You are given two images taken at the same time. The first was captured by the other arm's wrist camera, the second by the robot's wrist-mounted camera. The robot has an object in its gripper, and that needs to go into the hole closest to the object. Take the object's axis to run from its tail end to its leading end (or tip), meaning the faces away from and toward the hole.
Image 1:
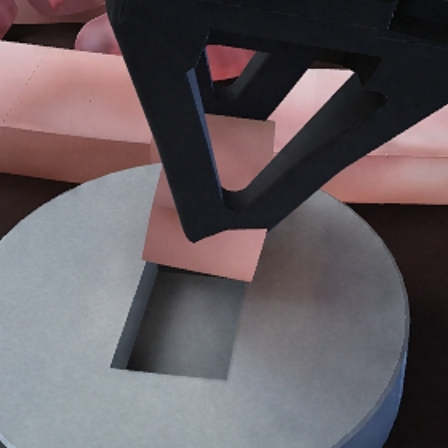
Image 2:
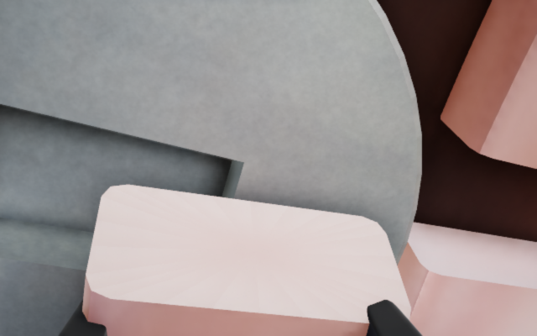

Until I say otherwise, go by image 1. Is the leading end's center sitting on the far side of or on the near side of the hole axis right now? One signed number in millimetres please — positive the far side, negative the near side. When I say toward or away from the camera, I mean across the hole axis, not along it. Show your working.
Image 1: leading end at (205,218), hole at (186,305)
Image 2: leading end at (232,260), hole at (97,204)
Let g be the gap along the axis, d the offset away from image 1's camera, and s the offset to the right in image 1
s ≈ 6.0 mm
In image 1 it looks 20.1 mm out along the axis: 0.67 g + 0.75 d - 0.01 s = 20.1
In image 2 it looks 21.1 mm across the axis (right is positive): 0.94 d + 0.34 s = 21.1
Solving: g = 7.4 mm, d = 20.3 mm
So: 20.3

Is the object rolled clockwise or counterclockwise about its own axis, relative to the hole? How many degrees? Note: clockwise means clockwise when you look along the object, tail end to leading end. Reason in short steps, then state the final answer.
Across its leading end, its midline runs from (153,207) to (256,228)
Matched to the hole, that would run from (154,204) to (255,231)
So it's rolled about 4° counterclockwise
So: 4° counterclockwise

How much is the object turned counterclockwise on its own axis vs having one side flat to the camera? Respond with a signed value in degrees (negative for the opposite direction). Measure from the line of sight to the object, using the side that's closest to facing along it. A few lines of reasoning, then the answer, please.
Across its leading end, its midline runs from (153,207) to (256,228)
Square to the camera, that would run from (153,205) to (256,230)
So it's rolled about 3° counterclockwise
So: 3

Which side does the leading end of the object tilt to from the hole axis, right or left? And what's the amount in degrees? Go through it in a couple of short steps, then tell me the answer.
Leading end at (205,218)
10 mm back along its center line: (212,187)
If it were straight, that would be at (202,186)
The difference has a component of 9.8 px right
At about 4.37 px/mm, that's 9.8 / 4.37 = 2.2 mm
Its tail end leans asin(2.2 / 10) = 13° that way, so its leading end points left
So: 13° left

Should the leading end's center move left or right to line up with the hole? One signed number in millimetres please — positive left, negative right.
6.0
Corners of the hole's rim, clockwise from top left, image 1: (150,238), (255,248), (226,381), (109,368)
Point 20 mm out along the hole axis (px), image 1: (180,243)
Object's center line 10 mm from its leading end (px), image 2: (235,315)
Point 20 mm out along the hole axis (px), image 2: (73,282)
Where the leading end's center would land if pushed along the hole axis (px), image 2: (230,233)
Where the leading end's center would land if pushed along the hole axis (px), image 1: (206,240)
